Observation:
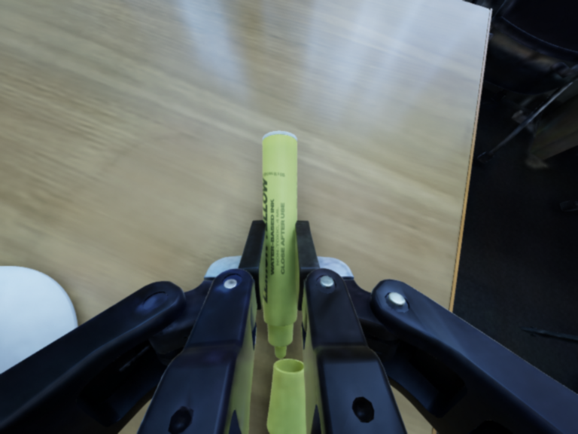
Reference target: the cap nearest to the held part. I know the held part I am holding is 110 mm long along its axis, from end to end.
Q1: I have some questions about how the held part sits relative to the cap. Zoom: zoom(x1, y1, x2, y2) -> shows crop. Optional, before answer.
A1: zoom(250, 300, 350, 400)
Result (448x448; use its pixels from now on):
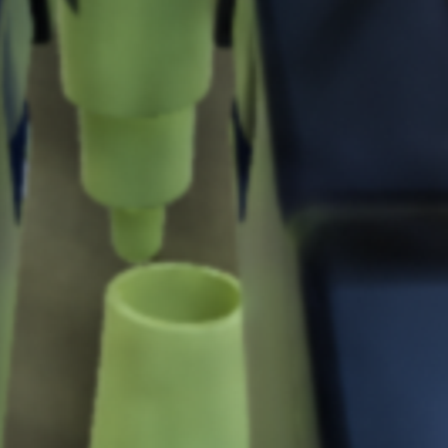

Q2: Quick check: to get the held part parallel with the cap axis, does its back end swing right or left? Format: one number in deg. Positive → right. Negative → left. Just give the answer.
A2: 3.2

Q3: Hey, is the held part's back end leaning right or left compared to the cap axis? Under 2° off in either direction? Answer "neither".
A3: left

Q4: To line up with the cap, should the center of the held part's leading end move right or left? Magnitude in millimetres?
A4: right, 4.8 mm

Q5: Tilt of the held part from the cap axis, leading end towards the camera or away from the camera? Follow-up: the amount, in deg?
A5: away, 12.8°

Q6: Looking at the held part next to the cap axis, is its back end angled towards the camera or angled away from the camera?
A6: towards
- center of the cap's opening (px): (180, 293)
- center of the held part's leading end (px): (137, 264)
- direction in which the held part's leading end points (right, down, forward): [0.01, 1.00, -0.07]
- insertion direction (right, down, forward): [-0.05, 0.96, -0.29]
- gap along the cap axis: 2.5 mm
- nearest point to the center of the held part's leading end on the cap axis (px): (181, 266)
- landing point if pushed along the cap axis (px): (135, 291)
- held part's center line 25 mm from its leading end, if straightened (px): (150, 15)
